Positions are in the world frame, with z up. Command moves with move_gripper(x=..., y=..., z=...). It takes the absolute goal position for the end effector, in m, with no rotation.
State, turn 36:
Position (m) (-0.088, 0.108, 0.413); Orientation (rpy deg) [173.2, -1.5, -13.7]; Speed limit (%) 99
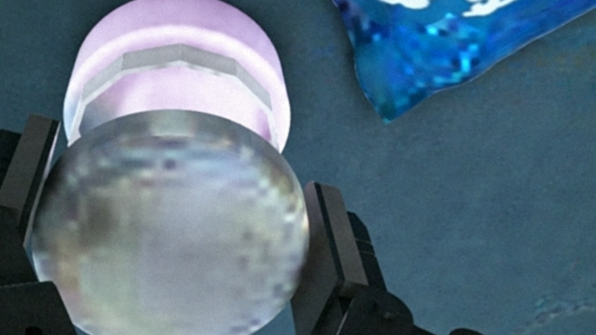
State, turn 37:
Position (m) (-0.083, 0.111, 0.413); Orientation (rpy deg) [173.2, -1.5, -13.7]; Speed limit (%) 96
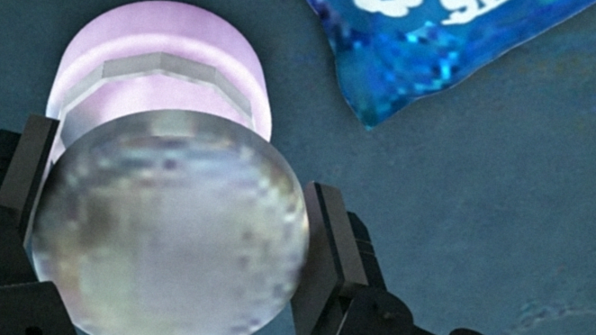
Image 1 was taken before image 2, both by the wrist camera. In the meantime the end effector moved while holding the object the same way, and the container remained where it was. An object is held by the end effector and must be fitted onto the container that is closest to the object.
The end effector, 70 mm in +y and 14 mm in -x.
move_gripper(x=-0.097, y=0.181, z=0.413)
